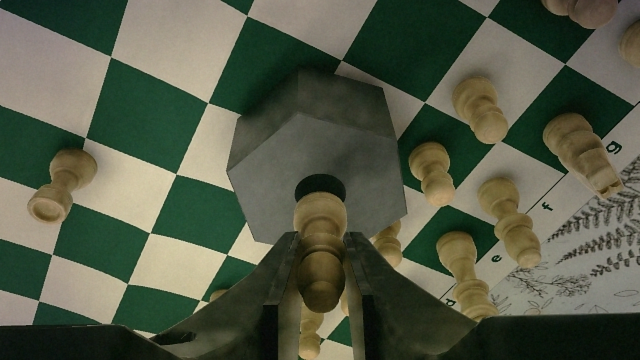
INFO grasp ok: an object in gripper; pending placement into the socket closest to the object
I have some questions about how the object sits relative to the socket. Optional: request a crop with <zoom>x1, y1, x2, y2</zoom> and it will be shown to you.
<zoom>160, 80, 440, 360</zoom>
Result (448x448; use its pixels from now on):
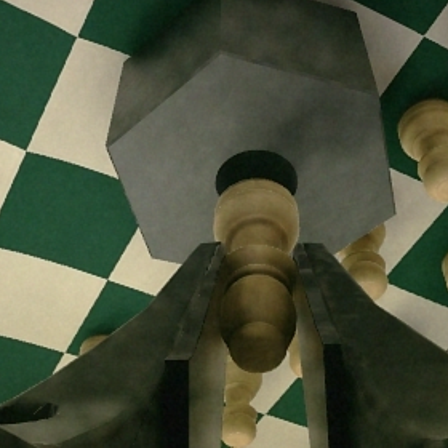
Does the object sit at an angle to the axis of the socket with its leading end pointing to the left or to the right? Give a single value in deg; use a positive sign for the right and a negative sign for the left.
0.6
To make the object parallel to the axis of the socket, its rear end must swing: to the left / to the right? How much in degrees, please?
right, 0.6°
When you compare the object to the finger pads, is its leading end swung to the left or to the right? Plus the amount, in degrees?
right, 0.1°
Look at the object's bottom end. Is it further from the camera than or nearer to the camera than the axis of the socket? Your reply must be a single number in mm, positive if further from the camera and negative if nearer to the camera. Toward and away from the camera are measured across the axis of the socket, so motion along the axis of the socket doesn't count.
-2
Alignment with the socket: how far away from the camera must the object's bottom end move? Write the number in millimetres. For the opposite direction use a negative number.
2
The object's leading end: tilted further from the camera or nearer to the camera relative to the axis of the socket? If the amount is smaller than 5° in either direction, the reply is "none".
further
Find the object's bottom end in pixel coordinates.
(256, 214)
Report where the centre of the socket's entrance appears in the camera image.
(256, 183)
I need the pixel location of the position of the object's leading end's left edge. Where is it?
(214, 215)
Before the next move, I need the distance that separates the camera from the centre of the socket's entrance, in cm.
17.2 cm
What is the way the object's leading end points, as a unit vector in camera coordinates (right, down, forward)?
[-0.01, -0.46, 0.89]
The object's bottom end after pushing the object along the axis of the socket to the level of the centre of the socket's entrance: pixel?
(254, 177)
